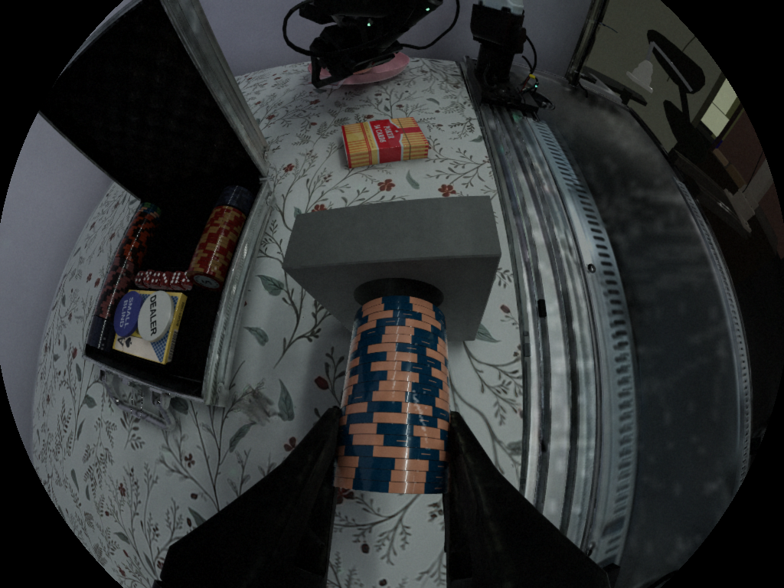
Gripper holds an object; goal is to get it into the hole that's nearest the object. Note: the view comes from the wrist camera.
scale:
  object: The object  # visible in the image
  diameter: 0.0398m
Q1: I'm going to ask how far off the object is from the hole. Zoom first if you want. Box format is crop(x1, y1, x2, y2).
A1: crop(260, 238, 610, 588)
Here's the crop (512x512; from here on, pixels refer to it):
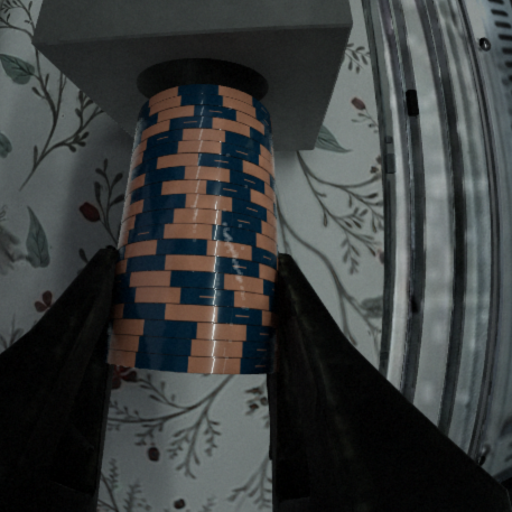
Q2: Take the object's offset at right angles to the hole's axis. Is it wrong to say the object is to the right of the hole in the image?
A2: No
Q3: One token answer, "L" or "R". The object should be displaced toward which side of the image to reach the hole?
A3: L
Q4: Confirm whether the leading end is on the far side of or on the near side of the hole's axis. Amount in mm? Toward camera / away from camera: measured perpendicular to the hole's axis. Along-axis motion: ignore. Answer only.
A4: near side, 0.9 mm
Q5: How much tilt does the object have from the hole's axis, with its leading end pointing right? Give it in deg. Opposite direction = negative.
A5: 0
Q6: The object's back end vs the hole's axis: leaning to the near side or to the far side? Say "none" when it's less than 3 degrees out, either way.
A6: near side
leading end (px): (204, 126)
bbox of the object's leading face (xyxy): [138, 83, 271, 159]
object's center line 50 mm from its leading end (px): (195, 297)
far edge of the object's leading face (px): (202, 159)
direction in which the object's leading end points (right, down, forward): [0.06, -0.76, 0.65]
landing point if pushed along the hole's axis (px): (206, 88)
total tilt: 16 degrees
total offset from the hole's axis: 1.5 mm
